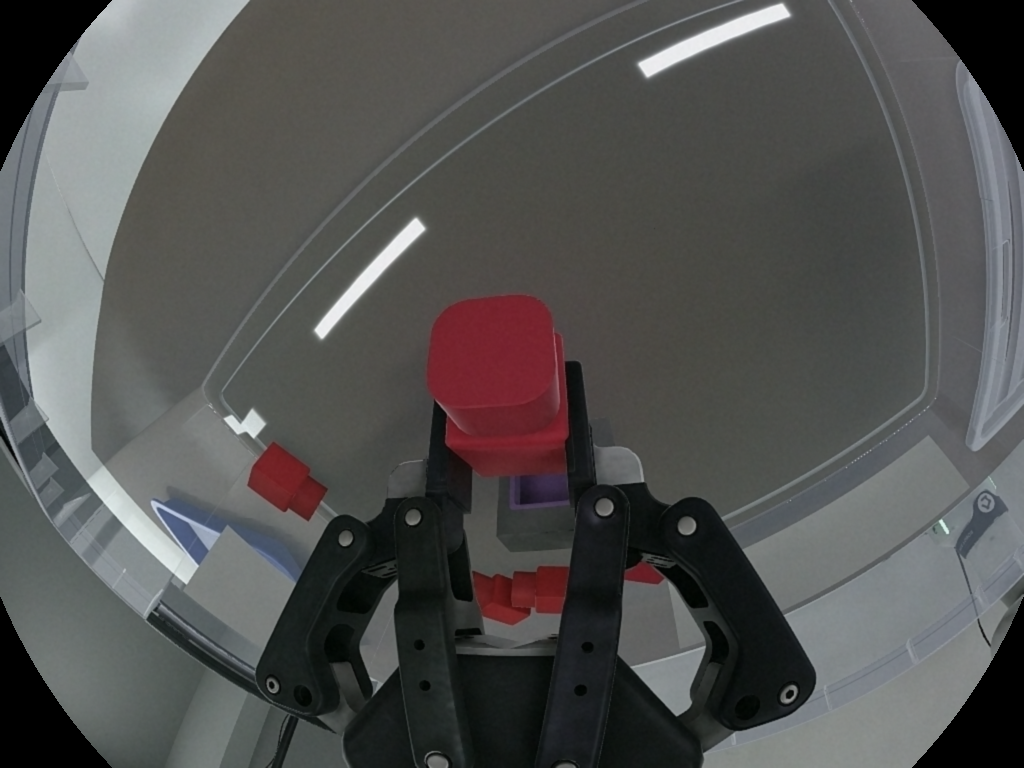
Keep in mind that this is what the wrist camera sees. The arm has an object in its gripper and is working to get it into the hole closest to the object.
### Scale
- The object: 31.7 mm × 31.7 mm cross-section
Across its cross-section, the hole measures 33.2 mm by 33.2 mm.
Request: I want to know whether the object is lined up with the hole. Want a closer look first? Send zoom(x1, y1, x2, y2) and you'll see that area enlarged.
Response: zoom(210, 90, 690, 570)
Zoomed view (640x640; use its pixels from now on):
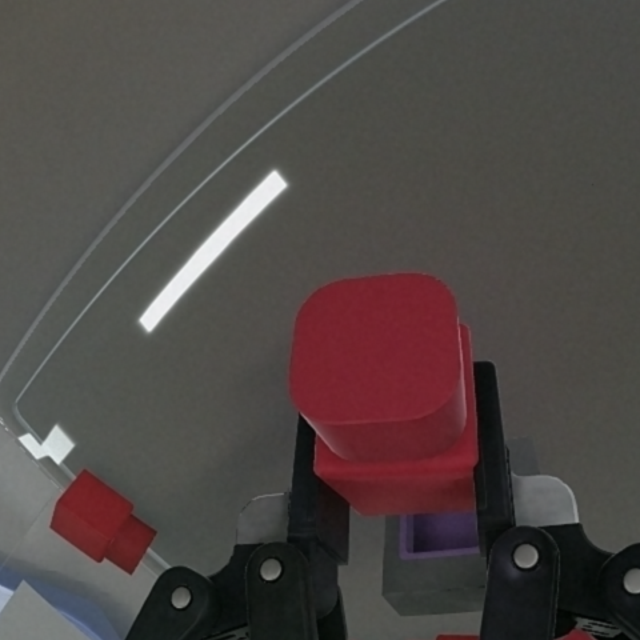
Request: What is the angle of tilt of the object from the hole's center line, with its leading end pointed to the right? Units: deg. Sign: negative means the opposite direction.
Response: -0.3
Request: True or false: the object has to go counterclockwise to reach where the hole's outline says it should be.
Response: True.
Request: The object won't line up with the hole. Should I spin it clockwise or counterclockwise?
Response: Spin it 1.5° counterclockwise.
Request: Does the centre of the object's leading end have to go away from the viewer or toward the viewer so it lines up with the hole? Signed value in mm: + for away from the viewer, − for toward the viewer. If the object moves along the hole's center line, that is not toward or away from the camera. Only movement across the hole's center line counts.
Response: +8.0
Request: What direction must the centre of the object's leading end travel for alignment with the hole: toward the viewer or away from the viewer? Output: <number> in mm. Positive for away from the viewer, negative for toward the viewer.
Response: +8.0
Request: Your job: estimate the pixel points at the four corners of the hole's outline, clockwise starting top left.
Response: (407, 470), (497, 459), (505, 543), (405, 553)
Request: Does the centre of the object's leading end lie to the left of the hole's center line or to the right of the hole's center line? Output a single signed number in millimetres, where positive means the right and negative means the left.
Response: -4.8
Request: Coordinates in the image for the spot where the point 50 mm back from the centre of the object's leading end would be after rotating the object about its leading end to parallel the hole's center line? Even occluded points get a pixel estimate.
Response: (361, 310)
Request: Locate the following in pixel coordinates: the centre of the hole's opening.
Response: (453, 505)
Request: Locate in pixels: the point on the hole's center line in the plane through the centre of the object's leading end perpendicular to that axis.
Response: (426, 426)
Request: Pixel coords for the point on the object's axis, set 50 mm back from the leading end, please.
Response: (381, 364)
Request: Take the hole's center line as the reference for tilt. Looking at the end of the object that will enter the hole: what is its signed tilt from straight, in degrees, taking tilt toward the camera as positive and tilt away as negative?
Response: -16.3°
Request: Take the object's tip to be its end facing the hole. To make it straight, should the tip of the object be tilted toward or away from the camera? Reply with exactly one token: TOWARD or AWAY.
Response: TOWARD
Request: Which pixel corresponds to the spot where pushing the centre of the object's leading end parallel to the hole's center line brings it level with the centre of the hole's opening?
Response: (447, 529)
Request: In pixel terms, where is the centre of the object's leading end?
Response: (417, 455)
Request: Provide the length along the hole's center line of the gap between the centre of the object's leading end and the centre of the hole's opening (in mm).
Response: 45.9 mm
